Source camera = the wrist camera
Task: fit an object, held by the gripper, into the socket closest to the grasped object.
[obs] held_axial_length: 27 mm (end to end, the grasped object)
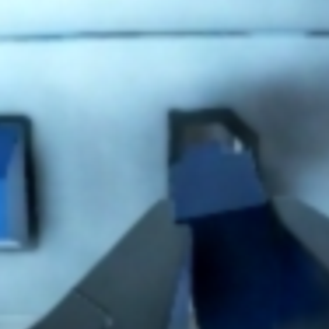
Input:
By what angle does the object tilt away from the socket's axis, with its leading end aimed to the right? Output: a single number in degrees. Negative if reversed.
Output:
0
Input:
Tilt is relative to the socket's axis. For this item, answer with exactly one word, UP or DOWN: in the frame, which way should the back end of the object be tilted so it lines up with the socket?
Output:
UP
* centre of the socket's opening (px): [213, 176]
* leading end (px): [215, 187]
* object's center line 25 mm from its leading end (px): [231, 273]
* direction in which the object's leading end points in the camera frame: [-0.03, -0.44, 0.90]
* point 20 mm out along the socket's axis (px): [225, 207]
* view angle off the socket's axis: 14°
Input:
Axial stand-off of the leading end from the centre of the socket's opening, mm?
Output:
Hard to tell when looking along the axis: about 0 to 14 mm. A look from the side would help.
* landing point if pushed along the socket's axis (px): [211, 175]
